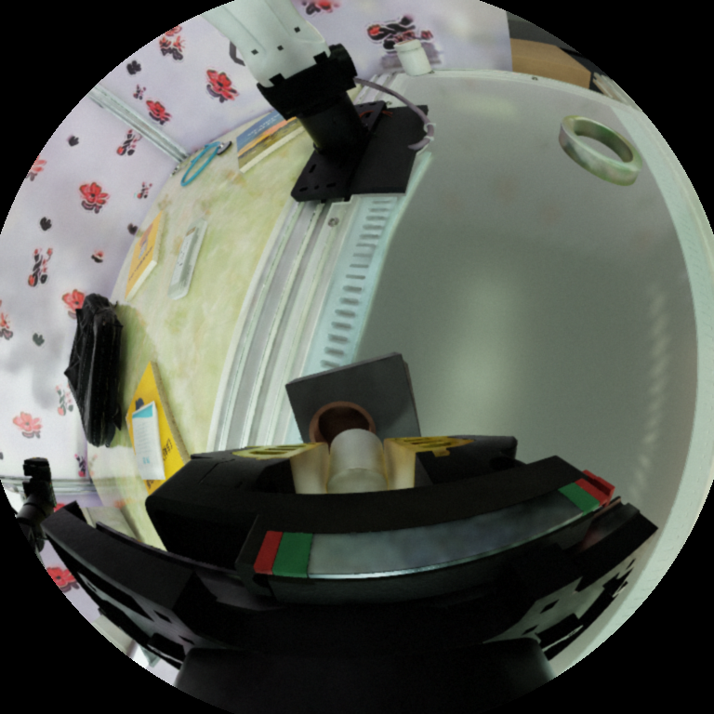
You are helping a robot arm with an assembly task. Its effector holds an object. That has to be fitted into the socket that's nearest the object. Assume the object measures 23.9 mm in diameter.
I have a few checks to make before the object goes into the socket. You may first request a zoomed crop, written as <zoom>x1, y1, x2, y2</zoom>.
<zoom>310, 380, 470, 540</zoom>
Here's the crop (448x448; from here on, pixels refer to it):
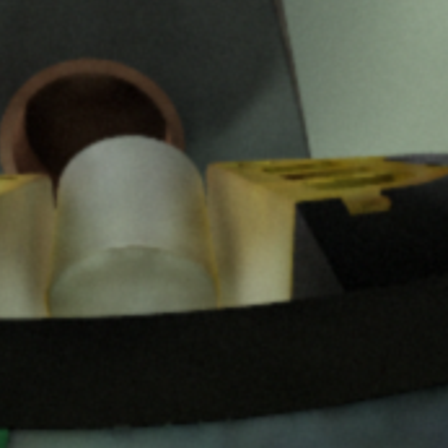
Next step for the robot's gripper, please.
Swing the object's rear end 14° toward the camera, pivoting on its leading end. Move the object 7.3 mm left and 4.6 mm toward the camera. Then slide it straight in.
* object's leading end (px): x=130, y=196
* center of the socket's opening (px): x=91, y=149
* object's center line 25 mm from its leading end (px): x=133, y=304
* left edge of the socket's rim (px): x=11, y=141
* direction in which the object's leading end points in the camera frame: [-0.01, -0.29, 0.96]
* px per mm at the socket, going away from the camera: 5.3
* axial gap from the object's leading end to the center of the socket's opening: 8.6 mm
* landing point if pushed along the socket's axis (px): x=130, y=177
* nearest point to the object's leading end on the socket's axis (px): x=88, y=167
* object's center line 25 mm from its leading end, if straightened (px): x=130, y=270
